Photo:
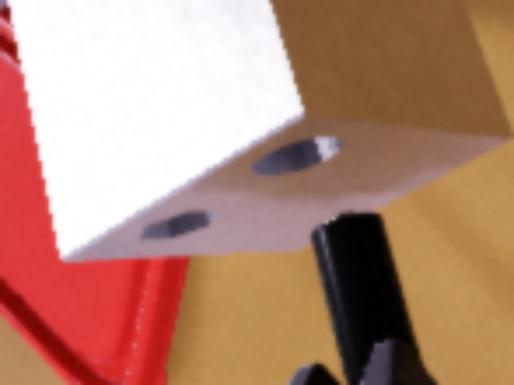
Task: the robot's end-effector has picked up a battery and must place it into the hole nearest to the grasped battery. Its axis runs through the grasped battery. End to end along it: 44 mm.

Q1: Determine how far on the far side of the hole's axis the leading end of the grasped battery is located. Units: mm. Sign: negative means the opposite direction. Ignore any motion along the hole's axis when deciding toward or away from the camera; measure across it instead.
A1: -0.2

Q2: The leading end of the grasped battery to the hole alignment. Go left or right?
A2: Left

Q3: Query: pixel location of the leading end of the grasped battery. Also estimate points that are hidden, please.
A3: [343, 214]

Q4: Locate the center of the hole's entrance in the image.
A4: [296, 157]

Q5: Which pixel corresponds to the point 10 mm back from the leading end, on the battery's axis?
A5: [362, 285]

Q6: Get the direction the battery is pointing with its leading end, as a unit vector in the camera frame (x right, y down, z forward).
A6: [-0.27, -0.90, 0.35]

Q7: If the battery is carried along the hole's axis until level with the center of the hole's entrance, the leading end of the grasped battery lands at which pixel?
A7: [323, 148]

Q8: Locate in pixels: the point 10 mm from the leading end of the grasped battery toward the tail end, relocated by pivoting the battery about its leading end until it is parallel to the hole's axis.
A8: [364, 284]
